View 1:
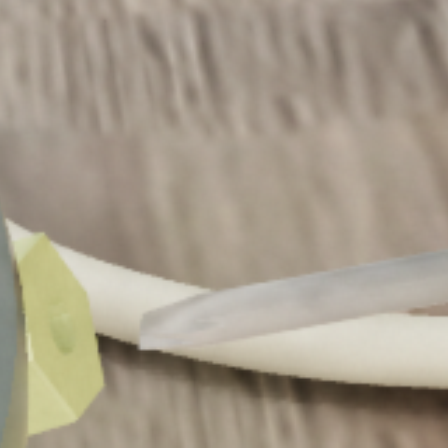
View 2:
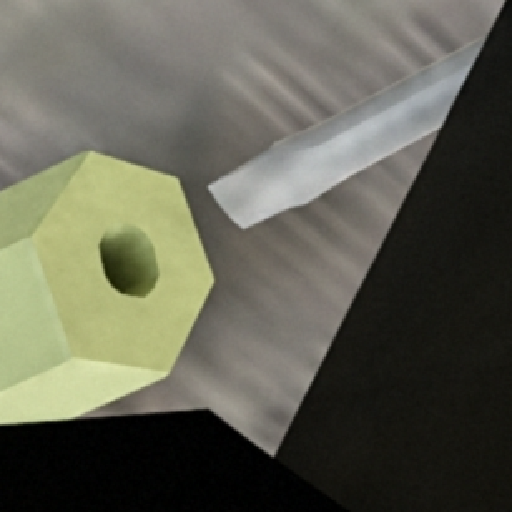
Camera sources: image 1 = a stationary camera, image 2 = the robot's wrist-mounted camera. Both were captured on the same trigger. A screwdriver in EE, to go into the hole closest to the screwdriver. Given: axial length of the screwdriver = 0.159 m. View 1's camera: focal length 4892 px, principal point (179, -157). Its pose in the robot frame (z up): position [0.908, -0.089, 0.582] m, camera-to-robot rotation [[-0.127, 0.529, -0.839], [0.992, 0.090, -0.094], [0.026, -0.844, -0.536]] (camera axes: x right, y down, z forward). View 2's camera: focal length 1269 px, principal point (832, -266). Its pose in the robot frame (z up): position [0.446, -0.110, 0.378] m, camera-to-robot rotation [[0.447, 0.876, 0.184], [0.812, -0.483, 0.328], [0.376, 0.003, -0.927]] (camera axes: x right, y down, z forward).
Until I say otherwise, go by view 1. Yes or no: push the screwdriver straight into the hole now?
No. Tilt the screwdriver's rear end 6.0° up in the image and 4.8° toward the camera, pivoting on its leading end. Move the screwdriver 3.2 mm up in the image and 1.5 mm toward the camera. Then push it straight in.
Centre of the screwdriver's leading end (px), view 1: (140, 331)
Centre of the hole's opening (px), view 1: (61, 325)
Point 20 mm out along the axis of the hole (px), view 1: (222, 277)
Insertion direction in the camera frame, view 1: [-0.90, 0.30, 0.32]
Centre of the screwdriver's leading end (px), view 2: (225, 207)
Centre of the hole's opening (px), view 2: (129, 260)
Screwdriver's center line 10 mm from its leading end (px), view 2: (318, 158)
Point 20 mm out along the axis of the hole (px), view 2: (310, 177)
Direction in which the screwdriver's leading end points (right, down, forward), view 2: [-0.88, 0.47, -0.01]
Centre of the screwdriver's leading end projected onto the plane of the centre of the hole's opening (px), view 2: (152, 241)
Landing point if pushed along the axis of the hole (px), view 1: (73, 351)
